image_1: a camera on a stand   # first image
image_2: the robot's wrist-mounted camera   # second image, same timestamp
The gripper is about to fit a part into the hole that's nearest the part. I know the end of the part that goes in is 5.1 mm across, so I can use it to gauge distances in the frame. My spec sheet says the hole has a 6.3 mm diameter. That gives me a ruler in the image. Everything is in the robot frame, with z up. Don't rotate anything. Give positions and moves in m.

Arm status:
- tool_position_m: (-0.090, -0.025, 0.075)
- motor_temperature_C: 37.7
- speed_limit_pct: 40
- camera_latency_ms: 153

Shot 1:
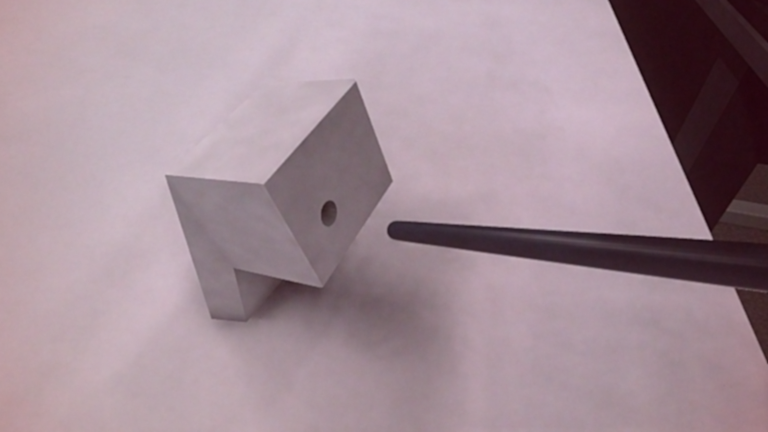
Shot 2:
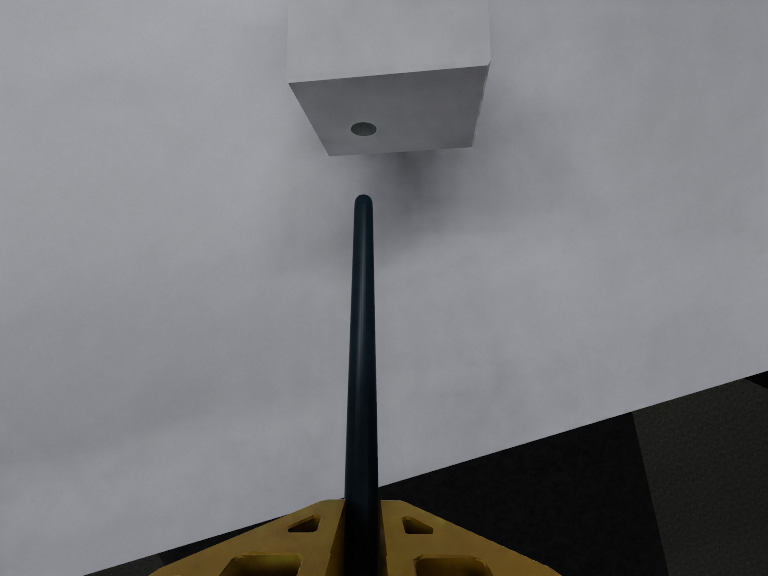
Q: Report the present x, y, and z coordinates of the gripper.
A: (-0.090, -0.025, 0.075)
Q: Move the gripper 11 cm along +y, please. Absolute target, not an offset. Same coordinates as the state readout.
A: (-0.090, 0.085, 0.075)
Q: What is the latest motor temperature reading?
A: 37.7 C
